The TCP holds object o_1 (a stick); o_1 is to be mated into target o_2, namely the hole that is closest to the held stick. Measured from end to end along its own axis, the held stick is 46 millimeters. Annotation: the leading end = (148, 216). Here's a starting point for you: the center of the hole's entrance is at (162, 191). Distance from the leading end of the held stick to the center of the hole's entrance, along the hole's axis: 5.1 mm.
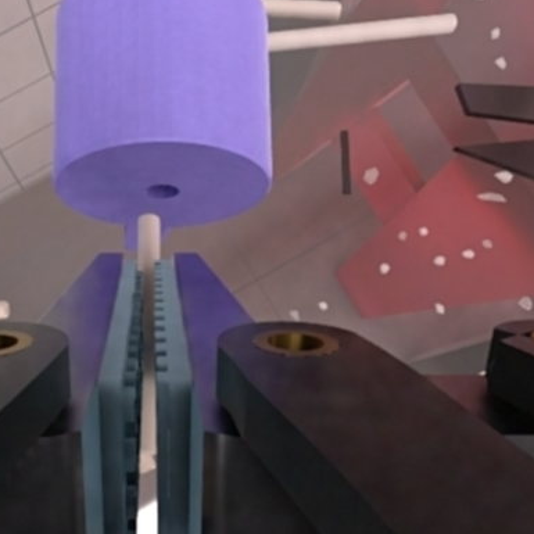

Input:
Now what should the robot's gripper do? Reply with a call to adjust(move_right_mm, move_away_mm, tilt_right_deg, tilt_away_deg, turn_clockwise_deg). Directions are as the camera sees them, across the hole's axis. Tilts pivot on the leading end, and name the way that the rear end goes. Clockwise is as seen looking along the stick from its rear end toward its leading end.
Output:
adjust(2.6, 0.0, 0, 5, 0)
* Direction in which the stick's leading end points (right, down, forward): [-0.01, -0.98, 0.22]
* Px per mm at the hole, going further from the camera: 2.0
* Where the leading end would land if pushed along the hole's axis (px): (148, 191)
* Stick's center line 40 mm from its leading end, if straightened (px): (149, 422)
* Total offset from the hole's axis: 2.6 mm
